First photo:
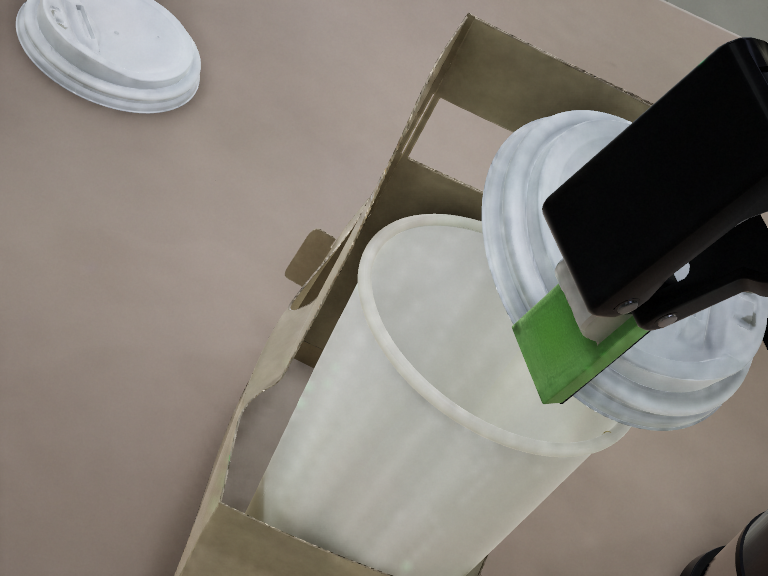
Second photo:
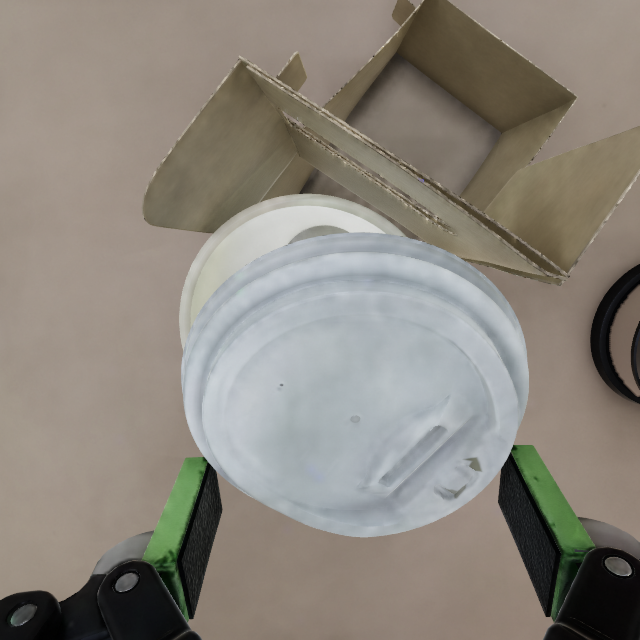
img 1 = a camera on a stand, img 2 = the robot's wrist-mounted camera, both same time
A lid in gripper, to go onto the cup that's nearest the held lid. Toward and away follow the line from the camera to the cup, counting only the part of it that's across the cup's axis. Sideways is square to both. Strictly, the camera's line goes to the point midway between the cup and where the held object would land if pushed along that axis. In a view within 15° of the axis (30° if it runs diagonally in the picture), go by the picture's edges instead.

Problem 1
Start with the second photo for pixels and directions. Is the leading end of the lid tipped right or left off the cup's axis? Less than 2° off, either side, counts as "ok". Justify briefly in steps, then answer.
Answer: Leading end at [352, 392]
10 mm back along its center line: [354, 418]
If it were straight, that would be at [353, 406]
The difference has a component of 2.4 px right
At about 3.94 px/mm, that's 2.4 / 3.94 = 0.6 mm
Its back end leans asin(0.6 / 10) = 3° that way, so its leading end points left
=> Left

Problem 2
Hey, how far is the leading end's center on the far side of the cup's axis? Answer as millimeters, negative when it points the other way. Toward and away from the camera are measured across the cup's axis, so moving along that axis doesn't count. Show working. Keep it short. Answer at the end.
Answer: The second photo: leading end at [352, 392], cup at [310, 330]
The first photo: leading end at [618, 269], cup at [506, 323]
Let g be the gap along the axis, d the offset away from the second photo's camera, and s the offset to the right in the second photo
s ≈ 14.0 mm
In the second photo it looks 13.6 mm out along the axis: 0.24 g + 0.96 d - 0.17 s = 13.6
In the first photo it looks 29.5 mm out along the axis: 0.81 g - 0.4 d + 0.42 s = 29.5
Solving: g = 33.3 mm, d = 8.3 mm
=> 8.3

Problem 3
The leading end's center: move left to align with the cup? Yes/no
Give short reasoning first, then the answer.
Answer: Leading end at [352, 392], cup at [310, 330]
Gap along the axis ≈ 33.1 mm
Pushed straight on, it lands at [350, 357]
Its miss has a component of 41.8 px right
Scale that way ≈ 2.98 px/mm
Offset = 41.8 / 2.98 = 14.0 mm
=> Yes

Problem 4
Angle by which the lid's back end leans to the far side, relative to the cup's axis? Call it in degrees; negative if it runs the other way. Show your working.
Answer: If it were straight, the lid would be seen about 21° from end-on
It's seen about 40° from end-on
Its back end leans 40 - 21 = 19° to the far side, so its leading end points to the near side
=> 19
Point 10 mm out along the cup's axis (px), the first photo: [523, 299]
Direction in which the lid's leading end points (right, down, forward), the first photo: [-0.55, 0.39, 0.74]
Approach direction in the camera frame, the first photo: [-0.43, 0.67, 0.60]
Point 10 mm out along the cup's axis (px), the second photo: [308, 337]
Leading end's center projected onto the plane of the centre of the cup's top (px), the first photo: [557, 348]
